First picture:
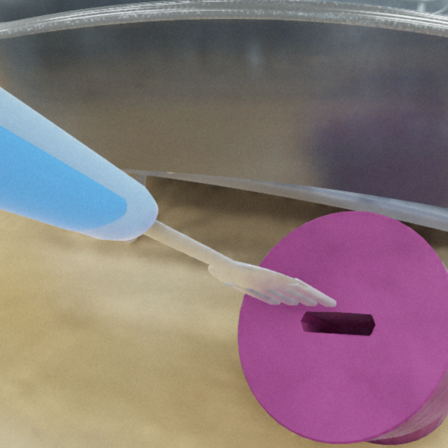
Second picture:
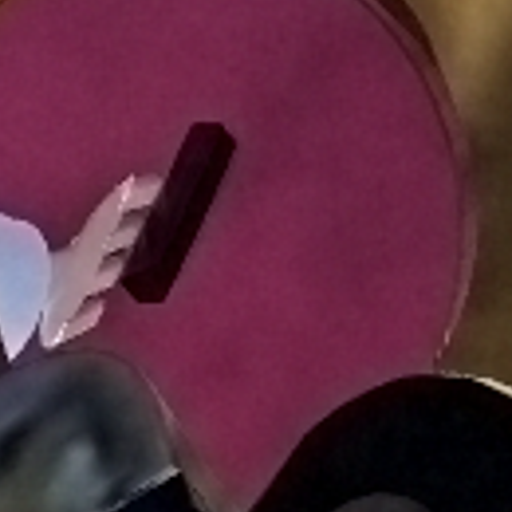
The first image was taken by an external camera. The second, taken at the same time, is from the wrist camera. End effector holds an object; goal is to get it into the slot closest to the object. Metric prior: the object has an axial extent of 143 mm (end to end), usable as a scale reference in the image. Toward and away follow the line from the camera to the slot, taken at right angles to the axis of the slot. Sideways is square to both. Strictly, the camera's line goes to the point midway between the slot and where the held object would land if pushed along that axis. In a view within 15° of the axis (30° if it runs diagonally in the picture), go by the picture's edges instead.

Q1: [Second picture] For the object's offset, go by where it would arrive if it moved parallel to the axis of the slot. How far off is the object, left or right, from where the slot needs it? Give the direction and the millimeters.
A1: 1 mm left

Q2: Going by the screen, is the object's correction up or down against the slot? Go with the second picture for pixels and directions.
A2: The correction is up on the screen.

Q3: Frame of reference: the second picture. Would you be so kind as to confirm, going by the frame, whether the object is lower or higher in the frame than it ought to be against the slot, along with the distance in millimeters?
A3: Lower, 3 mm

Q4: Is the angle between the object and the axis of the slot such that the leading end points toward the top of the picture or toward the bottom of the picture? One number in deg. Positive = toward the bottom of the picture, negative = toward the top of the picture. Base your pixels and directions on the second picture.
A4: -1

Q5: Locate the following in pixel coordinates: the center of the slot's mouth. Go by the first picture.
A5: x=336, y=322

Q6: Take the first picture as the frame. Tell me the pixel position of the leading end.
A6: x=302, y=302

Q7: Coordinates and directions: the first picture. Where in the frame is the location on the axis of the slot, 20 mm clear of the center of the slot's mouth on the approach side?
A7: x=305, y=309

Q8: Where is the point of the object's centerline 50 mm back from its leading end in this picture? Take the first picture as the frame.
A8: x=160, y=234

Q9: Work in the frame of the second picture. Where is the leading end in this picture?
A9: x=123, y=249

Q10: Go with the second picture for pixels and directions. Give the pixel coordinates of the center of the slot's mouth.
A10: x=178, y=212

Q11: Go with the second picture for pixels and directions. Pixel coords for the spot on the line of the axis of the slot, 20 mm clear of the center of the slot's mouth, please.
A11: x=149, y=219

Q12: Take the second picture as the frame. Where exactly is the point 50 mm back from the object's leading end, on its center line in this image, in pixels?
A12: x=14, y=290

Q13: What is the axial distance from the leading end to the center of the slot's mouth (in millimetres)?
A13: 28 mm

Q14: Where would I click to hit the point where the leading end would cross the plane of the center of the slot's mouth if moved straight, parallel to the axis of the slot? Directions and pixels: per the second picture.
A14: x=167, y=236

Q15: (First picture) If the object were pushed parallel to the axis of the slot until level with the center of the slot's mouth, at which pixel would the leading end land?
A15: x=347, y=323
